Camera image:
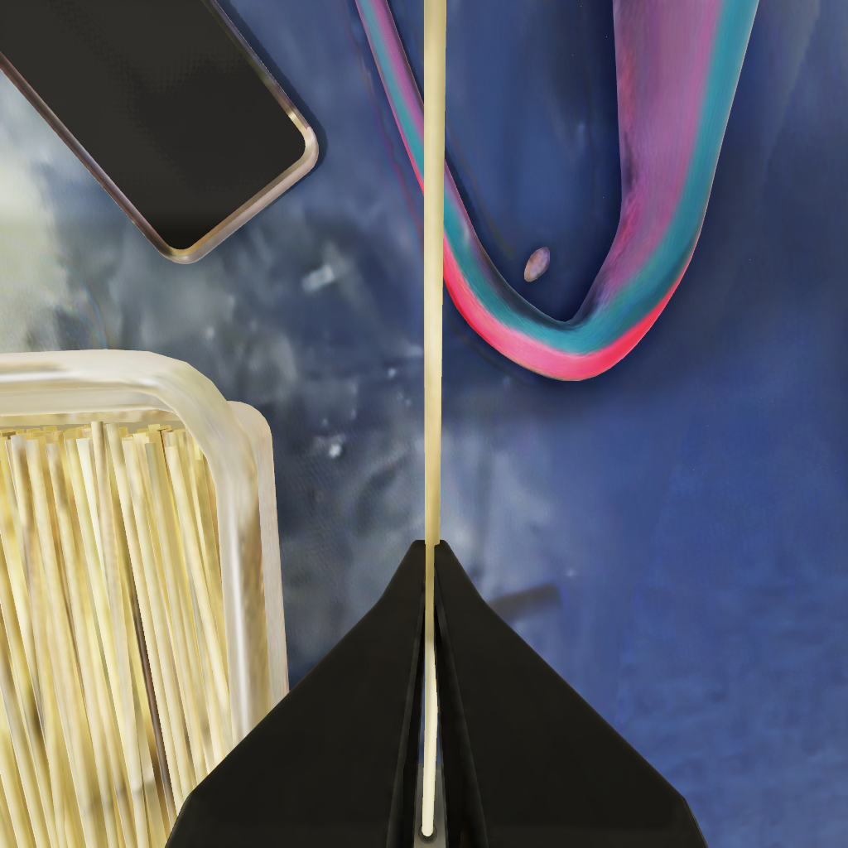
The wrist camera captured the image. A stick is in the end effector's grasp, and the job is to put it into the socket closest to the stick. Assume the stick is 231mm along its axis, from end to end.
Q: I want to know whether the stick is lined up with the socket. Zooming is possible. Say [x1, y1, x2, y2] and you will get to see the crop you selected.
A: [380, 748, 480, 848]
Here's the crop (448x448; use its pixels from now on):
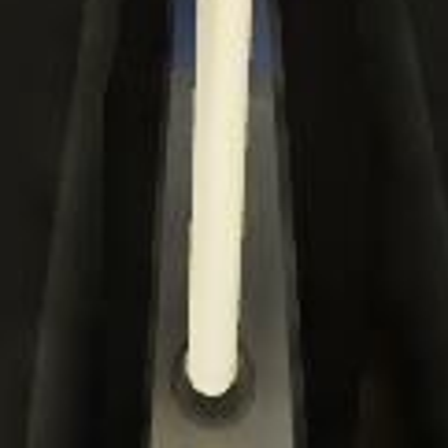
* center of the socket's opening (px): x=213, y=379
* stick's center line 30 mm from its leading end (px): x=214, y=108
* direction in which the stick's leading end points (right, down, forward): [0.00, 0.94, 0.34]
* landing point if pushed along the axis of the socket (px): x=212, y=384

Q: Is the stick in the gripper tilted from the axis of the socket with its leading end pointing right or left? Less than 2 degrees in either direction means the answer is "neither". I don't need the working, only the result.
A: neither

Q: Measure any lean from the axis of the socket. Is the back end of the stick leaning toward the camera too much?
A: No
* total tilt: 2 degrees
